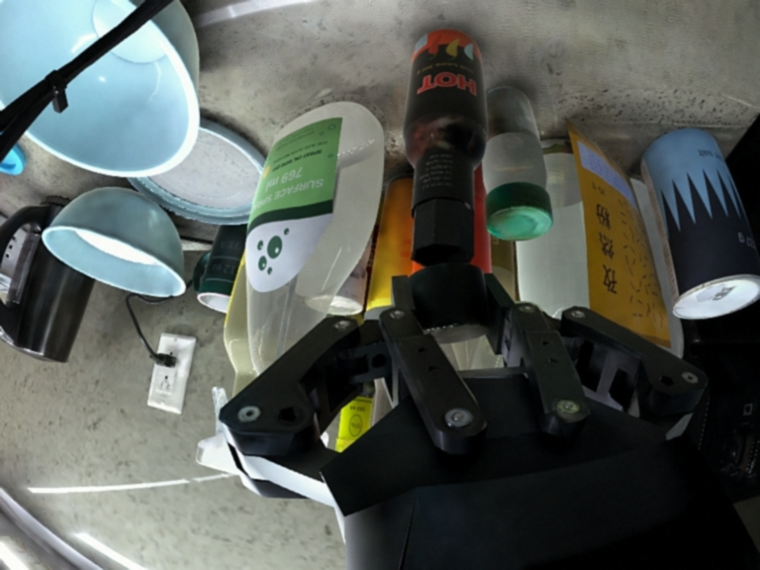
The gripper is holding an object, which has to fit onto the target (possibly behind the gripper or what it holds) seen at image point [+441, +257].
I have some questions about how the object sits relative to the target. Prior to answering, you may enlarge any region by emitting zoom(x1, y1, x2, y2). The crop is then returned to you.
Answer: zoom(330, 190, 500, 360)
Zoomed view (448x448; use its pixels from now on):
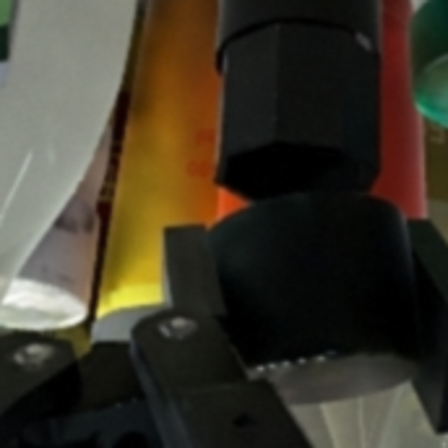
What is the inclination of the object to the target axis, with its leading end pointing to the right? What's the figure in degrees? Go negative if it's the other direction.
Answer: -9
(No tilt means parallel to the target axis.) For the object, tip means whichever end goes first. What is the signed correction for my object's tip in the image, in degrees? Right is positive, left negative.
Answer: 9°
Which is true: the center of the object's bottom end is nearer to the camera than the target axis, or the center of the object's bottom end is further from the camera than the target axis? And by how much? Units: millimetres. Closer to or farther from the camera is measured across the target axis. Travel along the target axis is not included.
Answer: Further, 1.5 mm
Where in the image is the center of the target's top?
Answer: [295, 177]
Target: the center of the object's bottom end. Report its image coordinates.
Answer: [304, 233]
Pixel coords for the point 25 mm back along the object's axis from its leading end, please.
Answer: [321, 380]
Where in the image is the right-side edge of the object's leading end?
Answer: [405, 223]
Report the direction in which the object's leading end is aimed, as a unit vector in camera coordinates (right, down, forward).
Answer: [-0.05, -0.93, 0.36]
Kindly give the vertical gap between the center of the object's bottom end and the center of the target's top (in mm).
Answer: 9.6 mm
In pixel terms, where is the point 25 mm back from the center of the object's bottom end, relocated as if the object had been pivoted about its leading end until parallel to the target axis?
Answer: [297, 380]
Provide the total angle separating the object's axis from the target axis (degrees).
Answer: 9°
